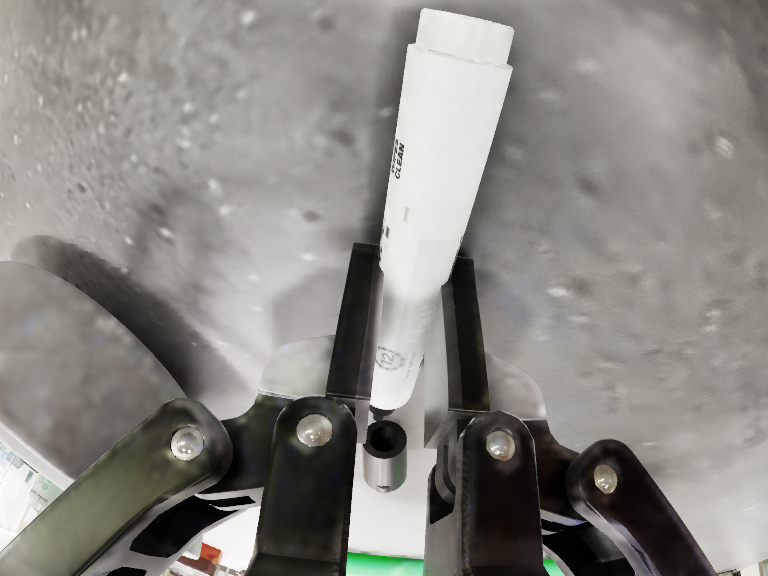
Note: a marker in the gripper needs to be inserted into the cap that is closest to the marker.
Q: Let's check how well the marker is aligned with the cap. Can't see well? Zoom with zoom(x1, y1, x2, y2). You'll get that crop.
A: zoom(340, 360, 460, 480)
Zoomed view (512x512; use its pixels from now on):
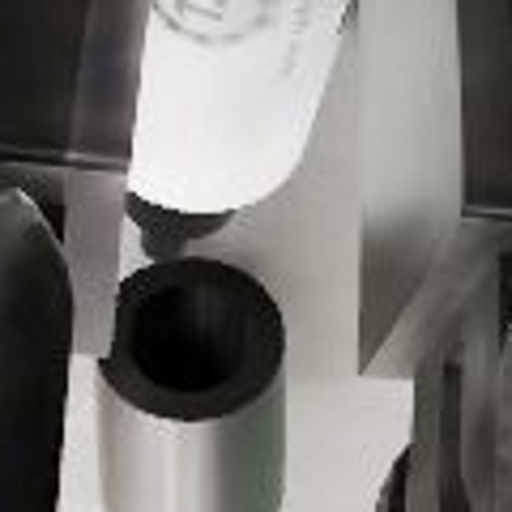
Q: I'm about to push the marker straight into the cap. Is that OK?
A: No. Swing the marker's back end 8 degrees to the left and 3 degrees further from the camera, pivoting on its leading end. Move the marker 2.3 mm nearer to the camera. Then guide it straight in.
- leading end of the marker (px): (161, 252)
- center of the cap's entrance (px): (189, 337)
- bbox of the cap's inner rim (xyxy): [126, 284, 252, 393]
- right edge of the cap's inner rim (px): (253, 335)
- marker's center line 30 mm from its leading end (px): (213, 39)
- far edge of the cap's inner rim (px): (187, 283)
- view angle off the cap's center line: 28 degrees
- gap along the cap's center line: 10.3 mm
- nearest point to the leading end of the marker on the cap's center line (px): (188, 277)
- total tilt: 8 degrees
